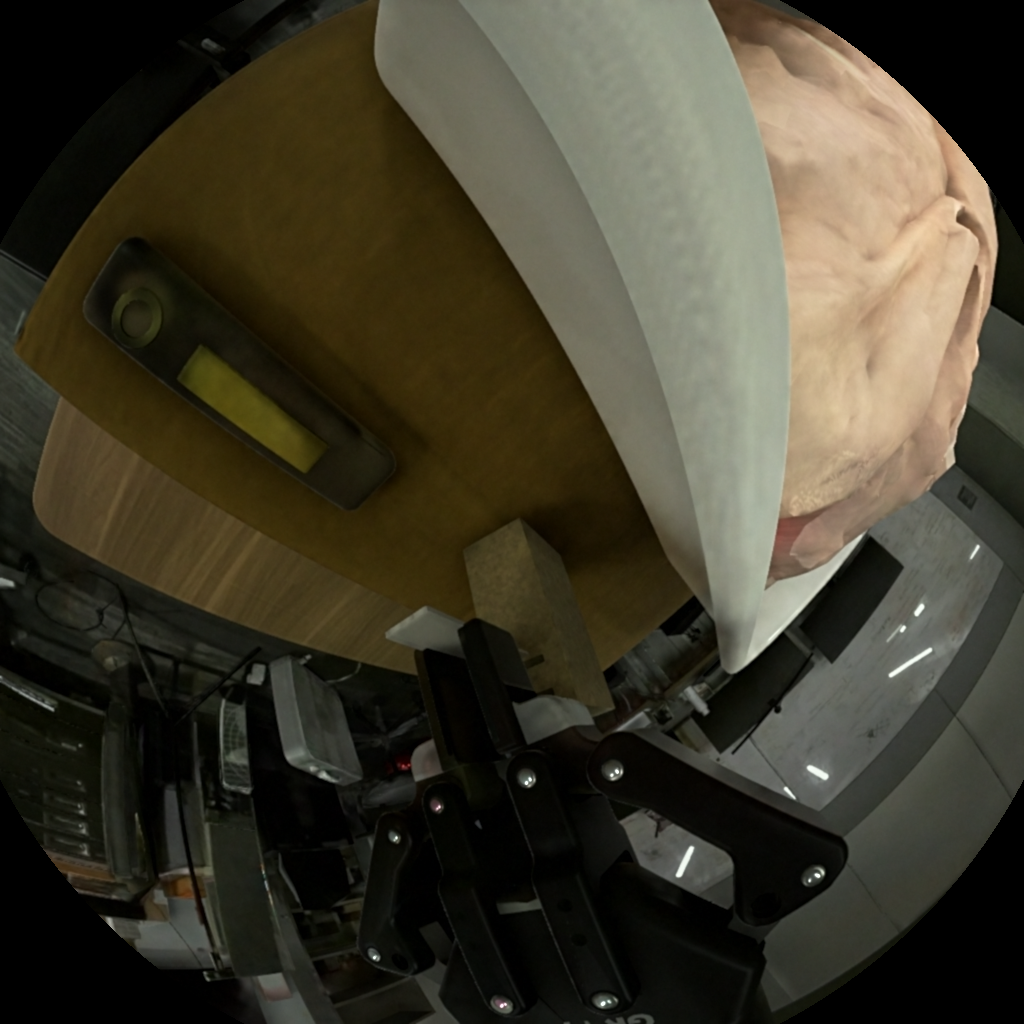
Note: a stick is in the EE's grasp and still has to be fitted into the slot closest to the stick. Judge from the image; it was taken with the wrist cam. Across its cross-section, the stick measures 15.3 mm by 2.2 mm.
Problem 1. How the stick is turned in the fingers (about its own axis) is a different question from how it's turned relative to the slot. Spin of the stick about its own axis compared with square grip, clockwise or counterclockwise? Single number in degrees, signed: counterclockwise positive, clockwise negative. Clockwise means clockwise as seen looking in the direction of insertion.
1

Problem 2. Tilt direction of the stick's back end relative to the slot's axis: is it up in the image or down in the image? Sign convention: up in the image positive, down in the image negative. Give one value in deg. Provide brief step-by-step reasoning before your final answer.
Leading end at (515, 660)
50 mm back along its center line: (420, 627)
If it were straight, that would be at (421, 627)
The difference has a component of 0.5 px down in the image
At about 3.76 px/mm, that's 0.5 / 3.76 = 0.1 mm
Its back end leans asin(0.1 / 50) = 0° that way
Final answer: 0

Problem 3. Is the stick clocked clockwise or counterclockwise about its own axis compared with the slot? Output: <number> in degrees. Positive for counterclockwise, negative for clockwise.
7

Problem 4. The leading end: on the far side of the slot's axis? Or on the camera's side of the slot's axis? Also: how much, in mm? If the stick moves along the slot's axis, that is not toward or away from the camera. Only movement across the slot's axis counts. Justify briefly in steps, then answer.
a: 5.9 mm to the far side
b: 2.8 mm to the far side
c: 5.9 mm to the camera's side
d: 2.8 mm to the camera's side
Leading end at (515, 660), slot at (524, 665)
Gap along the axis ≈ 2.3 mm
Pushed straight in, it lands at (518, 662)
Its miss has a component of 6.7 px away from the camera
Scale that way ≈ 2.39 px/mm
Offset = 6.7 / 2.39 = 2.8 mm
Final answer: b
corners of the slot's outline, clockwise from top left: (504, 669), (542, 653), (545, 661), (506, 677)
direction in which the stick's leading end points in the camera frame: [0.50, 0.46, 0.73]
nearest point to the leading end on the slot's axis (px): (521, 664)
